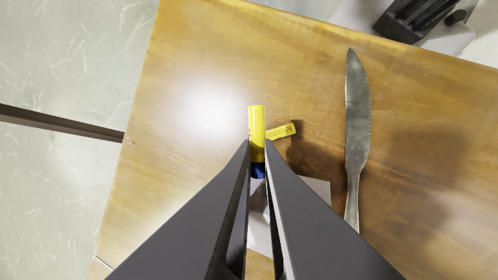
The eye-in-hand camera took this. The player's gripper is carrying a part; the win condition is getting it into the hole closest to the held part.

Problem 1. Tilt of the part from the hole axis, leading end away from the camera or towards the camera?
Towards
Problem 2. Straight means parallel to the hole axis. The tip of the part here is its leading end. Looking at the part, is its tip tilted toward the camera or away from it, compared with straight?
toward
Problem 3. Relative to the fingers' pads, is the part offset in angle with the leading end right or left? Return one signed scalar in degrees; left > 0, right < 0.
0
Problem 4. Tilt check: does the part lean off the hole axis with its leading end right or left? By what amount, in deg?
0 deg
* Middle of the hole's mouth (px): (267, 190)
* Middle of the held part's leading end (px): (258, 177)
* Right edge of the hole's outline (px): (278, 190)
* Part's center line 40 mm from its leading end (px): (256, 113)
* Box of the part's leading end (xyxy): [250, 175, 267, 180]
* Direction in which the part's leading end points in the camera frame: [0.04, 1.00, 0.09]
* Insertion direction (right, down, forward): [0.06, 0.90, 0.44]
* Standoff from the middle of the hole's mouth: 11.1 mm
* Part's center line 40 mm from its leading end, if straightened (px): (256, 115)
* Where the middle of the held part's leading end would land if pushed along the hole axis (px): (259, 191)
